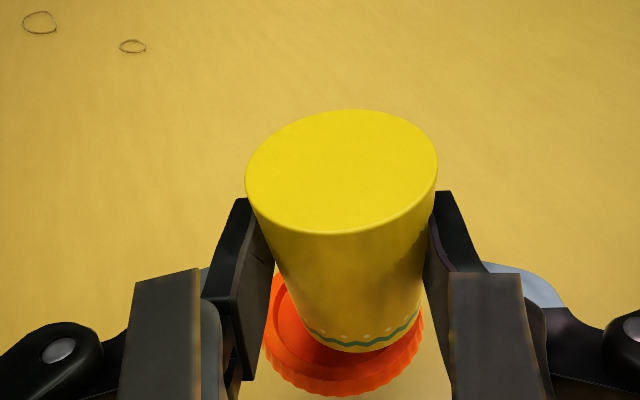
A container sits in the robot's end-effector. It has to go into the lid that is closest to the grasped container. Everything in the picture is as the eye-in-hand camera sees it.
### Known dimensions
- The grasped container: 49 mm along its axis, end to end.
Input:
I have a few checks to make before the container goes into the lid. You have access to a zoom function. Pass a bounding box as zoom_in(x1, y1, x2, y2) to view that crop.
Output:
zoom_in(220, 60, 560, 400)
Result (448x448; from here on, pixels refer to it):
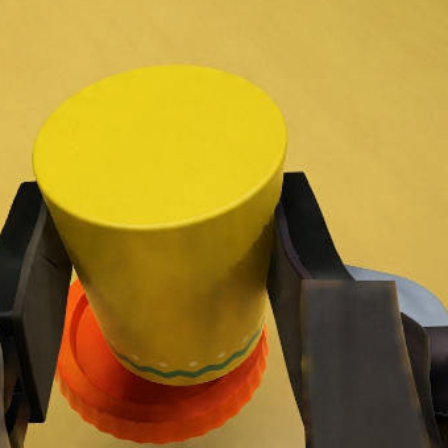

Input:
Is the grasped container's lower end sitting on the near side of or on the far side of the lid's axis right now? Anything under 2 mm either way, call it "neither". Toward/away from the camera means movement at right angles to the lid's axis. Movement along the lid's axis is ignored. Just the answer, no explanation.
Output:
near side

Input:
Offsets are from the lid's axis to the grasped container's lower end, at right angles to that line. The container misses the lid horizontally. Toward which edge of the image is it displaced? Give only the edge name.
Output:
right
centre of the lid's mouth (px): (156, 323)
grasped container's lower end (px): (182, 313)
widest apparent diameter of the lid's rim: 172 px
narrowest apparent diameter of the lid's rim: 143 px
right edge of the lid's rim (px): (243, 313)
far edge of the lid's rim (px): (149, 256)
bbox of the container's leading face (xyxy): [102, 252, 265, 387]
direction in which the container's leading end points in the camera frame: [0.14, 0.73, 0.67]
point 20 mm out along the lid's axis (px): (147, 266)

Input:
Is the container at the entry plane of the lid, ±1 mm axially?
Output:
no
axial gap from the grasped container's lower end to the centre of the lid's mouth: 7.6 mm
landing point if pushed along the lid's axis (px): (184, 334)
